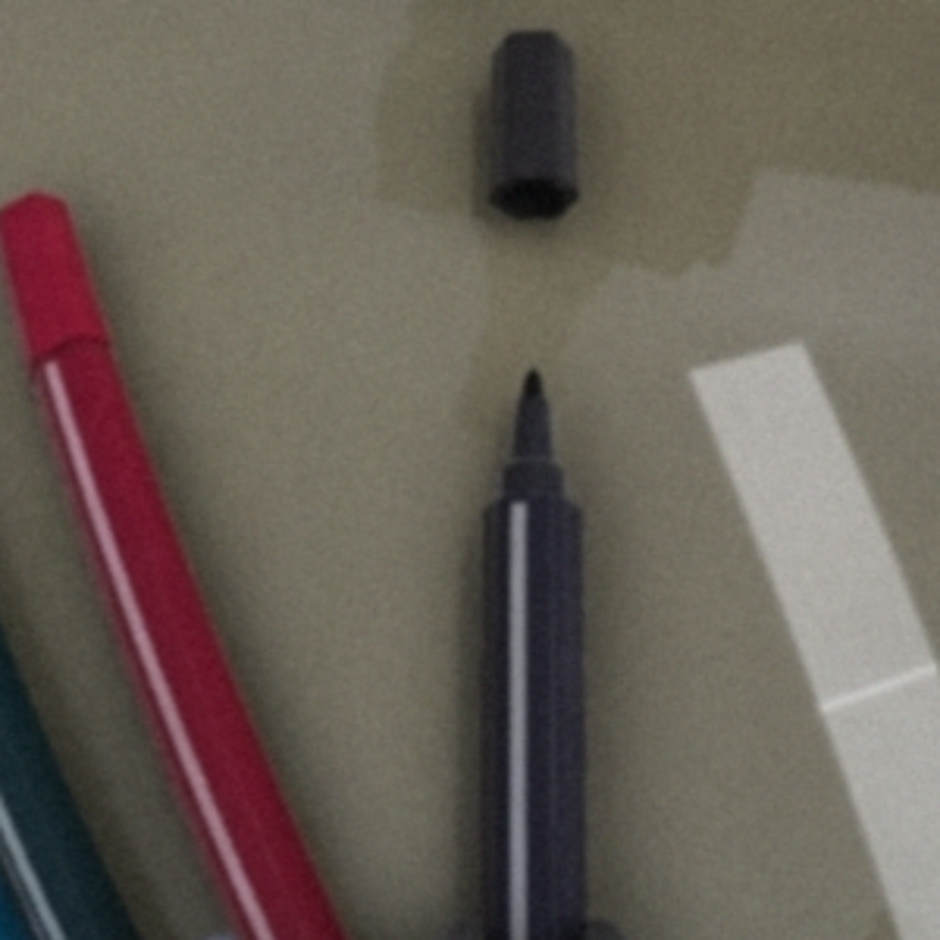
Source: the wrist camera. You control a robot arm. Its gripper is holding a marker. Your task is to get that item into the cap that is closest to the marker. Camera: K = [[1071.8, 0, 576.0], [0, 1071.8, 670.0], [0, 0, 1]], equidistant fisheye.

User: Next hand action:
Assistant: It's lined up and straight, so slide it straight in.
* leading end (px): (533, 367)
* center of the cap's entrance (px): (534, 198)
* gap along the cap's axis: 24.9 mm
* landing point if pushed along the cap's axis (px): (531, 195)
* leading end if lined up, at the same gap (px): (535, 370)
